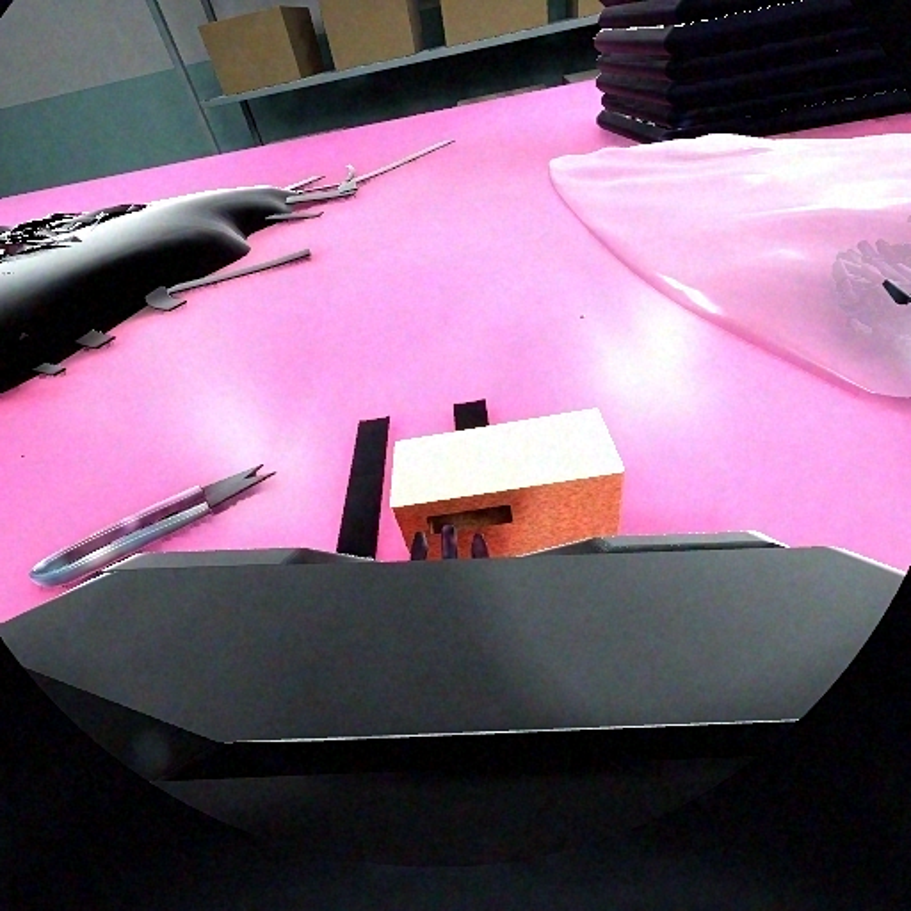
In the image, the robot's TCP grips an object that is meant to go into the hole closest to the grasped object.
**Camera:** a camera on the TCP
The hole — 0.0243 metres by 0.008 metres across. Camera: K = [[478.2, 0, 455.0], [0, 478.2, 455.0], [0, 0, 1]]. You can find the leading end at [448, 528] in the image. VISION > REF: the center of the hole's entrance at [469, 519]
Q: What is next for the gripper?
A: Twist the object 15 deg counterclockwise, as seen from its tail end. Move the object 6.1 mm right. Then slide it straight in.
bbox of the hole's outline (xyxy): [425, 504, 513, 534]
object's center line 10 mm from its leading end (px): [449, 557]
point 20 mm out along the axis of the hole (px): [474, 579]
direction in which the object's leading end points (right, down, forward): [-0.04, -0.68, 0.74]
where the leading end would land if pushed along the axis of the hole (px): [448, 520]
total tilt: 1 deg
